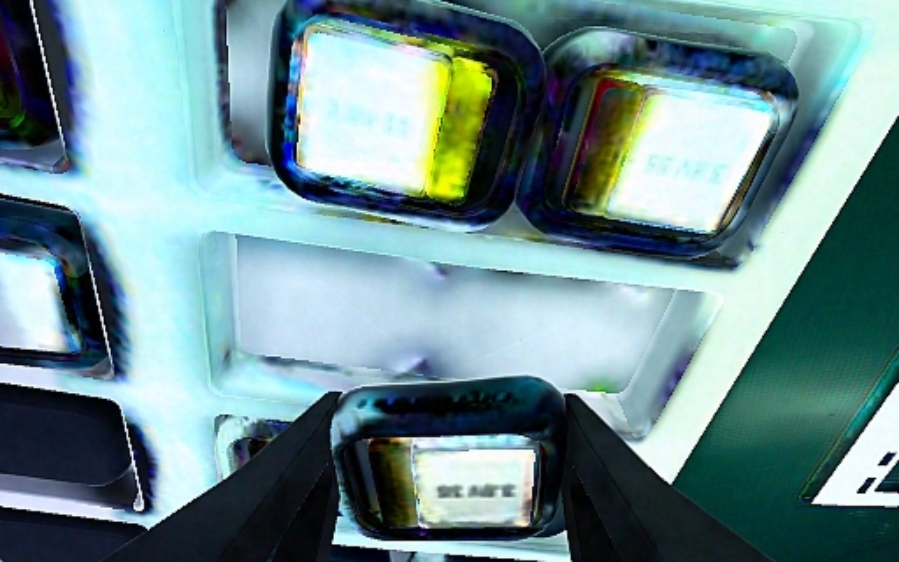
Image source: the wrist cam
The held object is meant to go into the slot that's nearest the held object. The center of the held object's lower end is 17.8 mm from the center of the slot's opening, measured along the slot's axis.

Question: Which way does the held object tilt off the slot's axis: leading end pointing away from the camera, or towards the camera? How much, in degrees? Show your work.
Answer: Leading end at [447, 436]
10 mm back along its center line: [446, 474]
If it were straight, that would be at [446, 475]
The difference has a component of 0.8 px towards the camera
At about 3.07 px/mm, that's 0.8 / 3.07 = 0.3 mm
Its tail end leans asin(0.3 / 10) = 2° that way, so its leading end points away from the camera
=> 2 degrees away
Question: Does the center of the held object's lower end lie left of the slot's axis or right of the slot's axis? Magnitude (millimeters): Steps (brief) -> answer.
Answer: Leading end at [447, 436], slot at [449, 349]
Gap along the axis ≈ 17.8 mm
Pushed straight in, it lands at [448, 381]
Its miss has a component of 0.7 px left
Scale that way ≈ 4.04 px/mm
Offset = 0.7 / 4.04 = 0.2 mm
=> 0.2 mm left
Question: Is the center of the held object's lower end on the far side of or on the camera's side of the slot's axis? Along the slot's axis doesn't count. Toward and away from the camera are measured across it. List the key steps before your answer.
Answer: Leading end at [447, 436], slot at [449, 349]
Gap along the axis ≈ 17.8 mm
Pushed straight in, it lands at [448, 381]
Its miss has a component of 32.0 px away from the camera
Scale that way ≈ 3.04 px/mm
Offset = 32.0 / 3.04 = 10.5 mm
=> Far side
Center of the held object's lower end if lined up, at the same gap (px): [448, 403]
